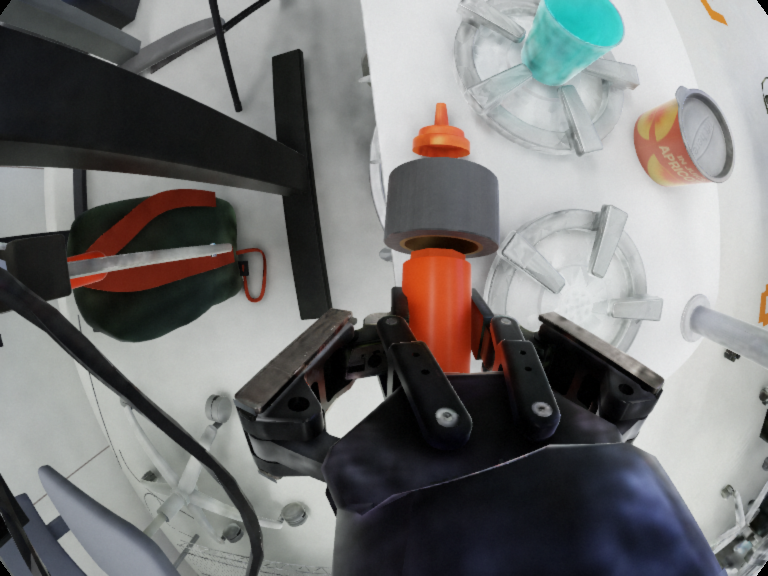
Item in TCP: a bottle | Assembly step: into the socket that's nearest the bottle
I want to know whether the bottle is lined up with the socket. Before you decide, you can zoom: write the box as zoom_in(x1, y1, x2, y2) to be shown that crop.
zoom_in(310, 190, 520, 400)
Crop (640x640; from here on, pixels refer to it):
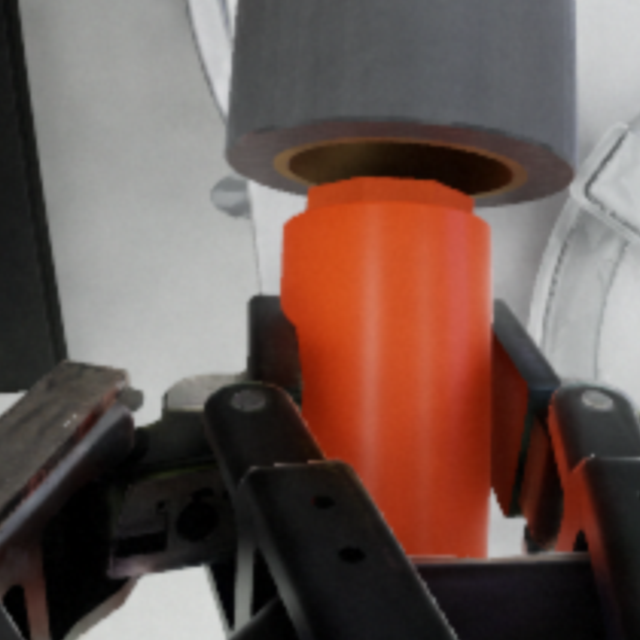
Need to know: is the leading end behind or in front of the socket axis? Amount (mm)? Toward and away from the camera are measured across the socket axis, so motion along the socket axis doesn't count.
7.4 mm behind
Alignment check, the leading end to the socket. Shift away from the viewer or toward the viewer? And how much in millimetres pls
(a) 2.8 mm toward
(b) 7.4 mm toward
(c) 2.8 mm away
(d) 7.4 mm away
b
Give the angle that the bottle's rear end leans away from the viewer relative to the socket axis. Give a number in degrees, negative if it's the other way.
-3.9
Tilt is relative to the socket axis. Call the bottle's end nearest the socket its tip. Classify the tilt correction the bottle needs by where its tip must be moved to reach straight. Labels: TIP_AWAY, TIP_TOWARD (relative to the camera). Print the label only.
TIP_TOWARD
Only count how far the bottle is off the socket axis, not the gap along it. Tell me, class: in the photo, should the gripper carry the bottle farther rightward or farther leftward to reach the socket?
It should carry it farther rightward.
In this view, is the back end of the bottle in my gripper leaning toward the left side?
No
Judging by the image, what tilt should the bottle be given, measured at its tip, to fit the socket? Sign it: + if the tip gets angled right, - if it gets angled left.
1.7°
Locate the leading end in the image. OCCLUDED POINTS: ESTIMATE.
(387,202)
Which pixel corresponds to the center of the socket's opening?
(400,172)
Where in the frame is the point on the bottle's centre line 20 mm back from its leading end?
(384,318)
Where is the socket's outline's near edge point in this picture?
(402,141)
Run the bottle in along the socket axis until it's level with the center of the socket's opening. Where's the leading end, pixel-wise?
(388,182)
